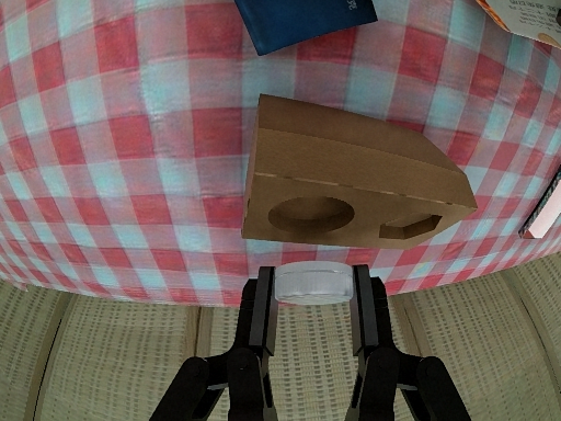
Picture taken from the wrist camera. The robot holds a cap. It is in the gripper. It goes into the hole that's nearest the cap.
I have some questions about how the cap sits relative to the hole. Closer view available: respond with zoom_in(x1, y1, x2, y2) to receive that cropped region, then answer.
zoom_in(230, 180, 400, 350)
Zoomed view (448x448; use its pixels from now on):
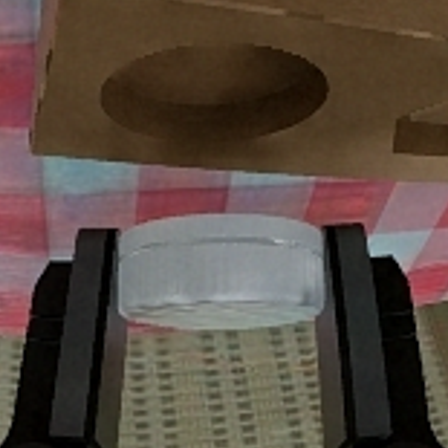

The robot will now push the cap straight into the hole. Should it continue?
No. Shift the cap 14.0 mm toward the viewer. Then guide it straight in.
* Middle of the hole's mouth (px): (214, 100)
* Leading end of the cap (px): (221, 242)
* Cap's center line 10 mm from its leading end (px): (221, 298)
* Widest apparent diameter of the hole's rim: 229 px
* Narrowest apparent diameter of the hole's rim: 99 px
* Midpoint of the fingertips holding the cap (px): (221, 281)
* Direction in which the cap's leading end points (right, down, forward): [0.04, -0.88, 0.48]
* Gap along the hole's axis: 20.9 mm
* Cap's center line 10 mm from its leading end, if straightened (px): (222, 298)
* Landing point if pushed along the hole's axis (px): (217, 132)
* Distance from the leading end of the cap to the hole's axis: 14.0 mm
